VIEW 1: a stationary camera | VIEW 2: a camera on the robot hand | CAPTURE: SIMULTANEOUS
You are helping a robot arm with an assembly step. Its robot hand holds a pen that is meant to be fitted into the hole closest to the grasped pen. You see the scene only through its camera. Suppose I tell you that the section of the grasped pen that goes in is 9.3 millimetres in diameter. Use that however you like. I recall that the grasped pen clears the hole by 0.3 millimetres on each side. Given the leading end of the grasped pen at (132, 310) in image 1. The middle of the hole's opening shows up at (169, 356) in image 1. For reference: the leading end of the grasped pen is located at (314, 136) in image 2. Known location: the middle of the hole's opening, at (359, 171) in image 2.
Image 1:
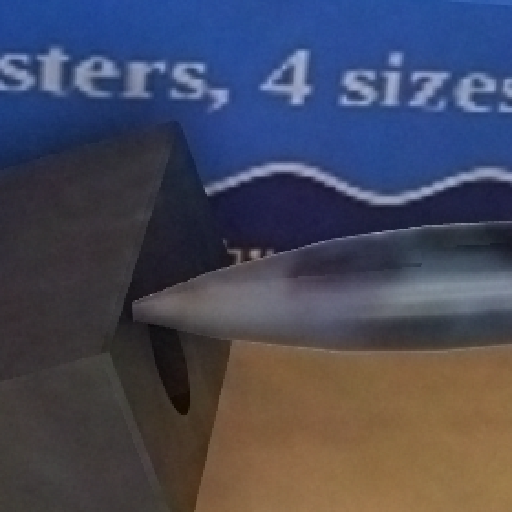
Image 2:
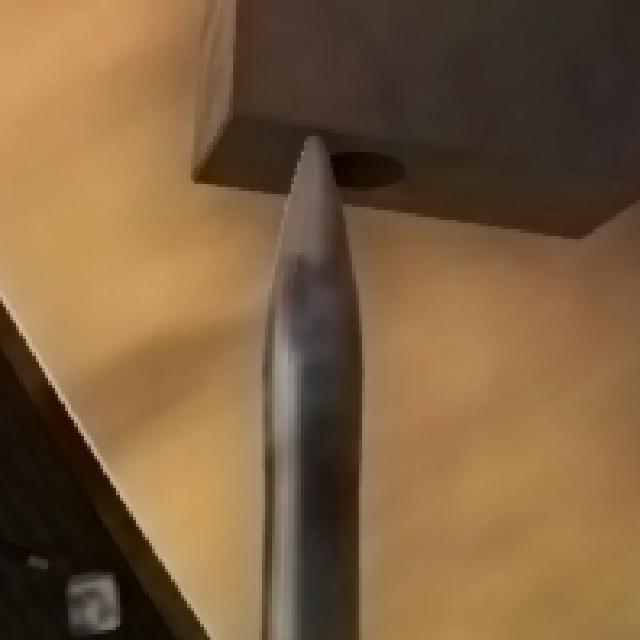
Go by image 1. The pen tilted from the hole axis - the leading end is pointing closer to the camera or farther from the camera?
Closer

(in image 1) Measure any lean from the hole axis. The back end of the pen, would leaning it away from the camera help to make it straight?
No

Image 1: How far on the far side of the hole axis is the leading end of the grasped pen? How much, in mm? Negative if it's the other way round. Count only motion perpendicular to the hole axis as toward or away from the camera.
-9.7

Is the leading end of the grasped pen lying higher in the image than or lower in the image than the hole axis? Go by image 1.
Higher

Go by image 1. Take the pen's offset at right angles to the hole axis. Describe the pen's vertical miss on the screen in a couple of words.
Too far up

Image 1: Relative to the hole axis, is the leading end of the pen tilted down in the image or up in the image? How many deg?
Up, 11 degrees
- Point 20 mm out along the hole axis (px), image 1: (407, 290)
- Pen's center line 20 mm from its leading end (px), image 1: (392, 292)
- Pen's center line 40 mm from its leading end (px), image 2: (311, 542)
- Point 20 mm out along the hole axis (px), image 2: (357, 353)
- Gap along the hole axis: 0.5 mm
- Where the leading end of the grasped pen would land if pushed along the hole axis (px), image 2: (315, 131)
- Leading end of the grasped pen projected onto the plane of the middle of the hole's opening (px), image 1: (126, 312)
